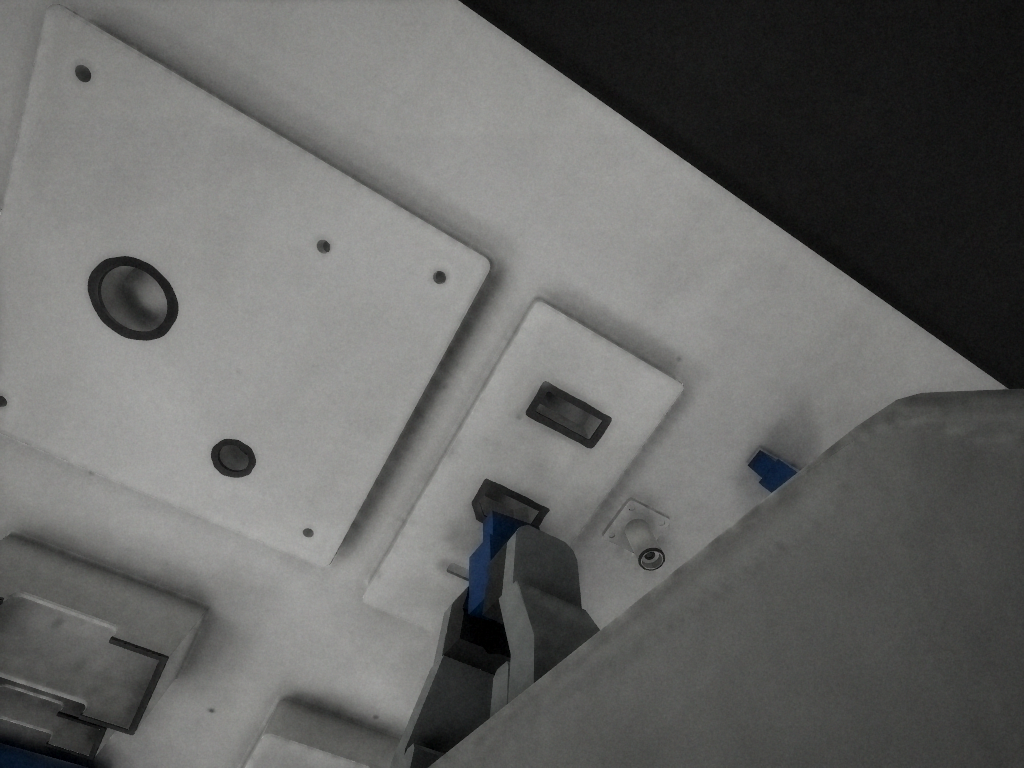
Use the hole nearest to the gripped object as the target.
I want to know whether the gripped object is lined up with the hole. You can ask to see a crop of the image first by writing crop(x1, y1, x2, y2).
crop(460, 460, 560, 560)
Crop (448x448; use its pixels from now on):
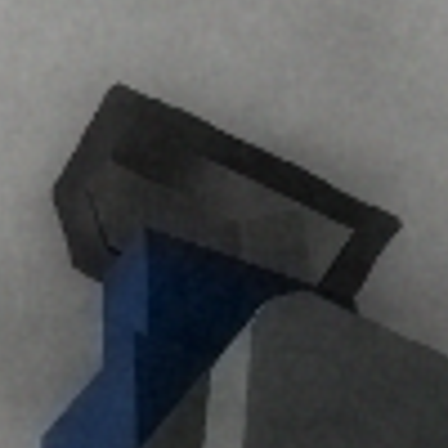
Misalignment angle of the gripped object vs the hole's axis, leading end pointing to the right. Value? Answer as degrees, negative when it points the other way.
-1
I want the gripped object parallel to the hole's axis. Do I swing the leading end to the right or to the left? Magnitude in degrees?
Right, 1 deg
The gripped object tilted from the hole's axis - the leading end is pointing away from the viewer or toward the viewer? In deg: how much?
Toward, 16 deg
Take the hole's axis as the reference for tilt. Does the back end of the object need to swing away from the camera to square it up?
No
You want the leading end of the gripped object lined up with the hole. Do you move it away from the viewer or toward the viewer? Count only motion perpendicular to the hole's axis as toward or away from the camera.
Toward
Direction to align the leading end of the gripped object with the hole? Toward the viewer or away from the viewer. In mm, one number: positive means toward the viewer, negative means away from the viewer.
3
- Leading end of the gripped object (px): (223, 296)
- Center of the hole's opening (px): (211, 230)
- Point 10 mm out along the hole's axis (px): (214, 319)
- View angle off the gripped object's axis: 52 deg
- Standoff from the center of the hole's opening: 4 mm
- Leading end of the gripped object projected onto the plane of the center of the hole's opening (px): (221, 263)
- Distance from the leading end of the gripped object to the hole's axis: 3 mm
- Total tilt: 16 deg
